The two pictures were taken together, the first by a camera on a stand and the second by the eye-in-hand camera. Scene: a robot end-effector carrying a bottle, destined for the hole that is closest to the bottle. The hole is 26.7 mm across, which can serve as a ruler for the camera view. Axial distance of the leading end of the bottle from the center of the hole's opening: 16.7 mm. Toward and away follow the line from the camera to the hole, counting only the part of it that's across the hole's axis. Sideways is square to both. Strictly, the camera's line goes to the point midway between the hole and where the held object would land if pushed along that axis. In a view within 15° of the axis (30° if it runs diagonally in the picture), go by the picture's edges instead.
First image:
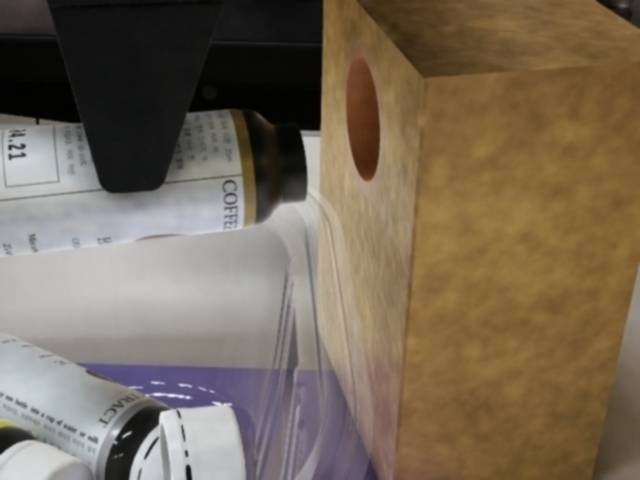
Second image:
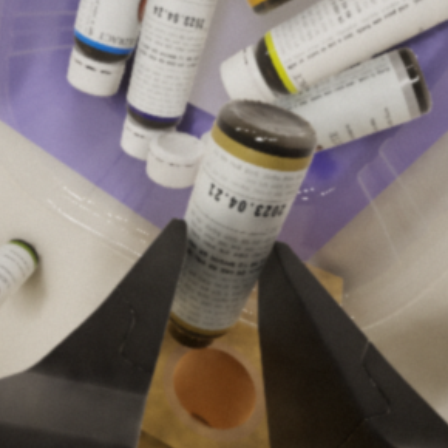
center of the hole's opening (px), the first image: (362, 119)
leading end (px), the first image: (298, 162)
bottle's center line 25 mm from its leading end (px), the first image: (173, 175)
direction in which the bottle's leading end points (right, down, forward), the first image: [0.97, -0.12, 0.19]
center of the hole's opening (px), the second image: (214, 384)
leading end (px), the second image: (191, 326)
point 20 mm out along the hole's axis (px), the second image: (233, 344)
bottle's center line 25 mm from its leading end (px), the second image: (214, 265)
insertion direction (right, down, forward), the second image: [-0.22, 0.83, 0.51]
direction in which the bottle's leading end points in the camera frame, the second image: [-0.23, 0.84, 0.50]
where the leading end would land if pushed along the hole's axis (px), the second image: (179, 359)
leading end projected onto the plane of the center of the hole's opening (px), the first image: (378, 155)

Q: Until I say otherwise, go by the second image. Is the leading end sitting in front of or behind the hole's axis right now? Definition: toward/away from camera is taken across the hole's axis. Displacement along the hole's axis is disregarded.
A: behind

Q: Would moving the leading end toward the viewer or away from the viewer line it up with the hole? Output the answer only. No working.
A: toward

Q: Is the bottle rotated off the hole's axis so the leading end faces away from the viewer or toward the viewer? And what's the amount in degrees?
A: 1 degree toward

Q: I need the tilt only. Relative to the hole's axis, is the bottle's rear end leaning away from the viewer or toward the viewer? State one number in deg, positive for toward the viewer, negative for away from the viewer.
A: -1

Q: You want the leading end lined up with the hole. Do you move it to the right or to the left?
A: right

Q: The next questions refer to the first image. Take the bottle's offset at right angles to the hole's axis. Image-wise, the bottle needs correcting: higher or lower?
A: Higher
